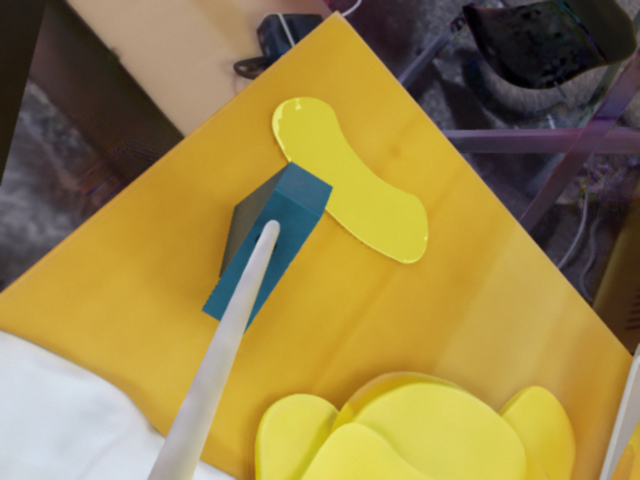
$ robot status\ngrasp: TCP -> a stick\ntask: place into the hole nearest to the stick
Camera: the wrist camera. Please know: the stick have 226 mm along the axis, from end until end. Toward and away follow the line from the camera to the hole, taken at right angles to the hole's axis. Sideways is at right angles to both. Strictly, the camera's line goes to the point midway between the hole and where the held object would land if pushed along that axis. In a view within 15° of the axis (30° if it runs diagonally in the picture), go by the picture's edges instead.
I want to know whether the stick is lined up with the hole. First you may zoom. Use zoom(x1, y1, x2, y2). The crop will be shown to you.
zoom(200, 180, 300, 280)
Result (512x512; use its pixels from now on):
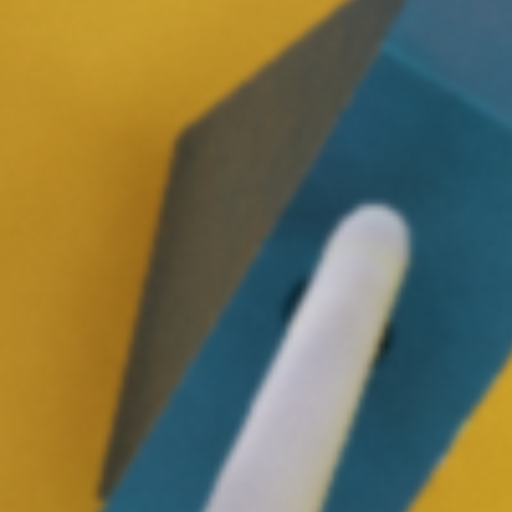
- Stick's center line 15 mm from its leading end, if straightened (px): (323, 330)
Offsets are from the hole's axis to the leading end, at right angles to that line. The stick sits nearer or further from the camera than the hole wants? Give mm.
Nearer, 8.9 mm.
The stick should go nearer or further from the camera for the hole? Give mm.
Further, 8.9 mm.
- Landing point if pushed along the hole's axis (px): (385, 215)
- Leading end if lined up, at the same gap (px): (329, 338)
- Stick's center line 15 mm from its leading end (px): (336, 332)
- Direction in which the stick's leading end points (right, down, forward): [0.10, -0.44, 0.89]
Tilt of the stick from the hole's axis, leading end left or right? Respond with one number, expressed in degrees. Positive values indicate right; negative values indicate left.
-3
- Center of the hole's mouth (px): (336, 325)
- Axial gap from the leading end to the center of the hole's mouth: 0.19 cm
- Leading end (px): (379, 227)
